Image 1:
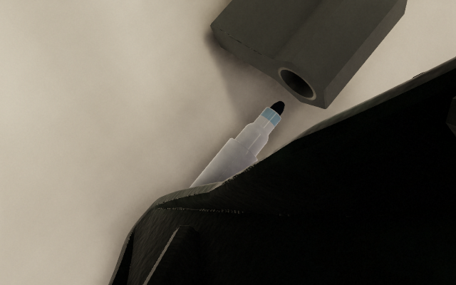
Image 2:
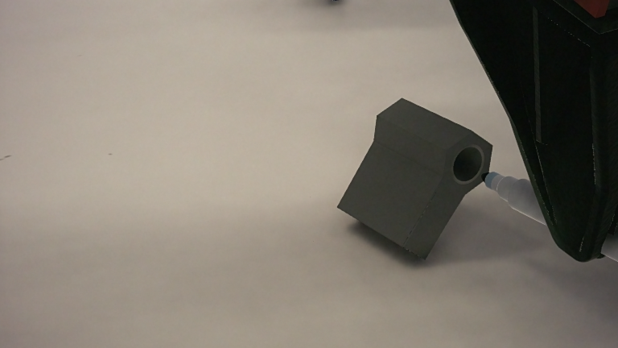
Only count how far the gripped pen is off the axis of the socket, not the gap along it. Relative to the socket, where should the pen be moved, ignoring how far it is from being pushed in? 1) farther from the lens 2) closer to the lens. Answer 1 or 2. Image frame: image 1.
2
